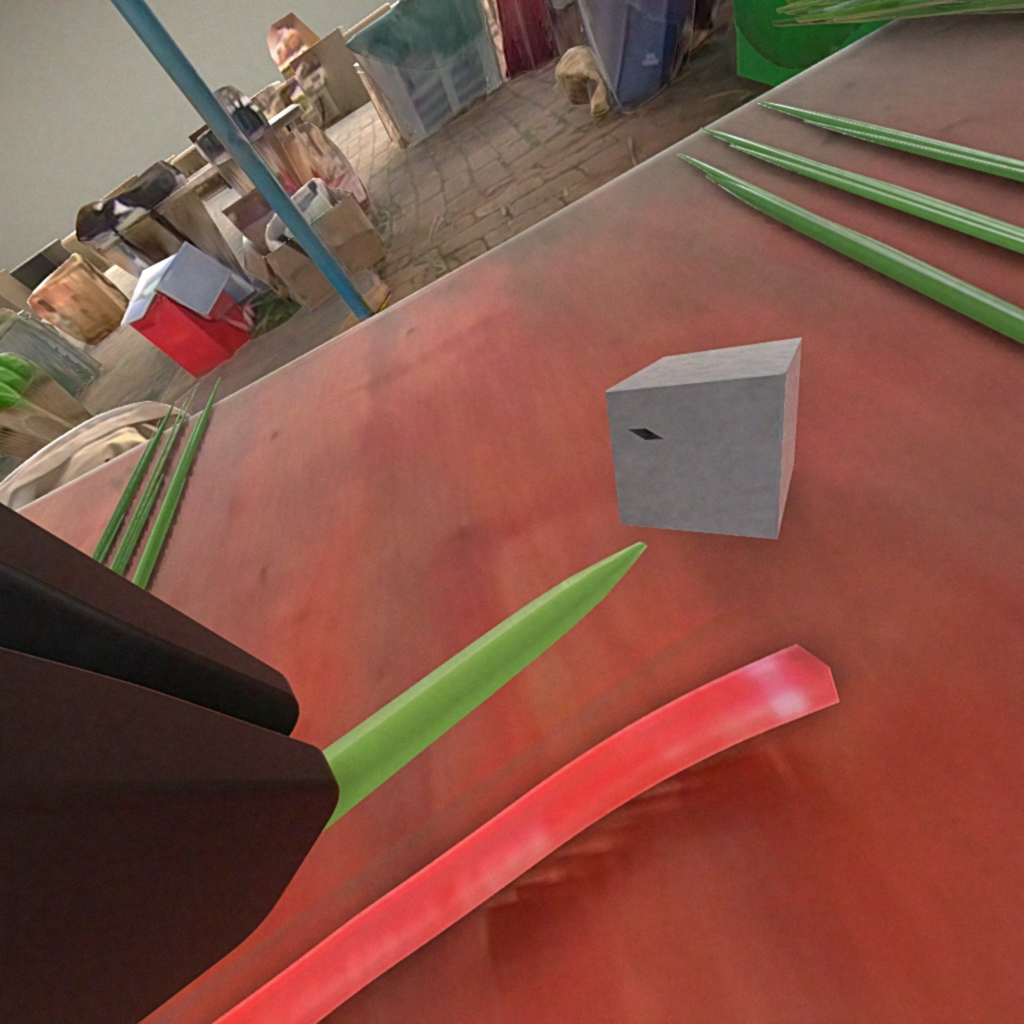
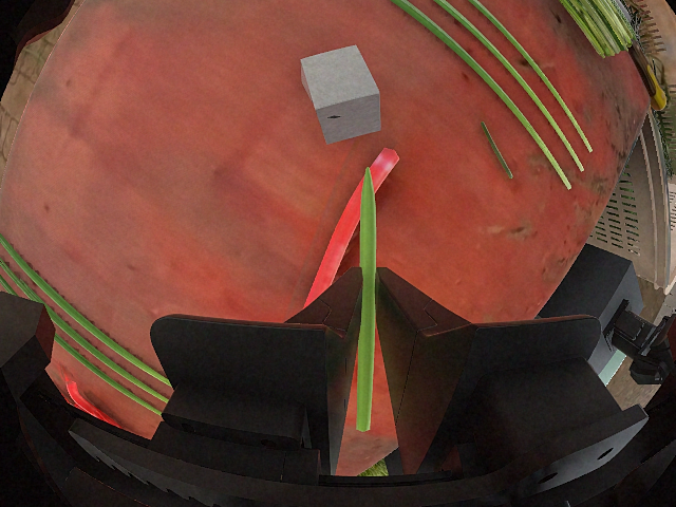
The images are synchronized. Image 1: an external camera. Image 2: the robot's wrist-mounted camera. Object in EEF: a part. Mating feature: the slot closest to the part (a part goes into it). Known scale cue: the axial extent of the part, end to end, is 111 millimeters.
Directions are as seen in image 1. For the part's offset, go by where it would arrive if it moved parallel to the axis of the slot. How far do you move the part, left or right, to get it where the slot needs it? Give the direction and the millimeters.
9.5 mm left
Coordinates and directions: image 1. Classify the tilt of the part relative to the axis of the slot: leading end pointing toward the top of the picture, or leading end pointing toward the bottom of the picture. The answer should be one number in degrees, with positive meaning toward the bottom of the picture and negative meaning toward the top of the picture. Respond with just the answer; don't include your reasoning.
-4
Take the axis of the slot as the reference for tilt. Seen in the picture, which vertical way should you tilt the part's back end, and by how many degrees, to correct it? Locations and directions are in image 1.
Up, 4°
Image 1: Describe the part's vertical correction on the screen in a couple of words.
Move it up
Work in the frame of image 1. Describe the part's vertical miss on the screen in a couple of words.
Too far down
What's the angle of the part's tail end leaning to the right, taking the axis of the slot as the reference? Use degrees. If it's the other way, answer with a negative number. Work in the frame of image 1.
-15
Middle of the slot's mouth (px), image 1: [645, 434]
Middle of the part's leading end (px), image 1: [644, 543]
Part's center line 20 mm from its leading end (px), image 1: [545, 618]
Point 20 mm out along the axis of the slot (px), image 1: [603, 473]
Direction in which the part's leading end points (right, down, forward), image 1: [0.75, -0.41, 0.52]
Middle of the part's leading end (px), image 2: [367, 167]
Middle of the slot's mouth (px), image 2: [334, 117]
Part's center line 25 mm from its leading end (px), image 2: [368, 221]
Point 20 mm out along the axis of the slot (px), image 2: [345, 151]
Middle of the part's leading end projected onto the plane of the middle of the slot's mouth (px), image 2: [352, 123]
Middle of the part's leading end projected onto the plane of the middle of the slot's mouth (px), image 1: [690, 475]
